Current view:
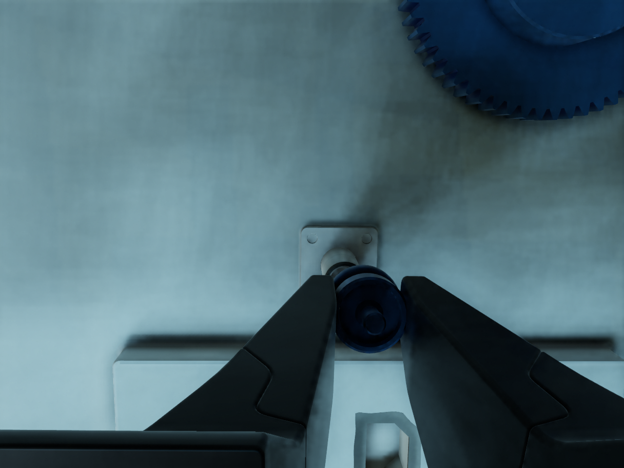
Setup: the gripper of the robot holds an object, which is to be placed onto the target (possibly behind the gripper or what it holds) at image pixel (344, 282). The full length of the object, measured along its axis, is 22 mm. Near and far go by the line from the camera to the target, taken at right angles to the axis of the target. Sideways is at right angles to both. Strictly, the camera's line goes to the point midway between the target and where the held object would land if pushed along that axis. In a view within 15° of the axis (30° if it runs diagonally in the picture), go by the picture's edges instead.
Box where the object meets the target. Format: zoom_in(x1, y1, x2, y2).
zoom_in(300, 230, 440, 370)
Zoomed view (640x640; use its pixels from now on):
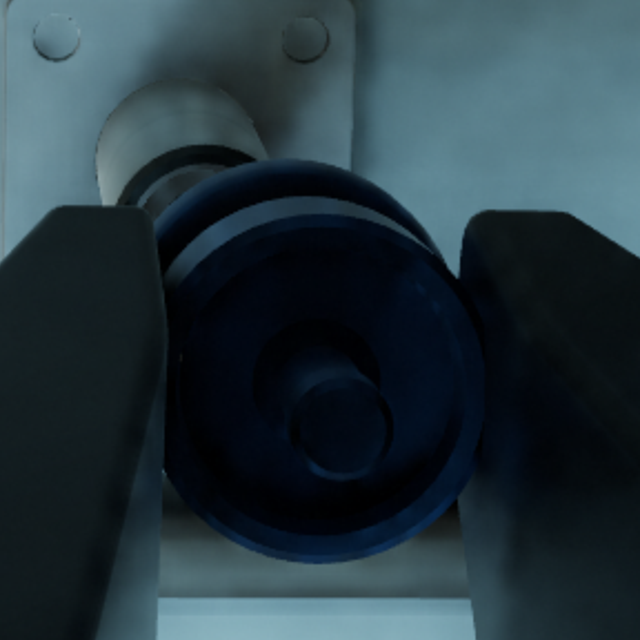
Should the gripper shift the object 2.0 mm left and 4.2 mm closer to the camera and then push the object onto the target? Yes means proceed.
No. Swing the object's rear end 7.2° farther from the camera, pivoting on its leading end. Then make that move, and slide it straight on.
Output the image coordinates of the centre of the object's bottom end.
[283, 324]
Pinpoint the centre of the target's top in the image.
[204, 238]
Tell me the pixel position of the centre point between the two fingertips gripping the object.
[268, 328]
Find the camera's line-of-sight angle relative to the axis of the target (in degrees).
15.9
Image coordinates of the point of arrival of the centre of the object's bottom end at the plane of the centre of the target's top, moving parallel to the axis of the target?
[278, 309]
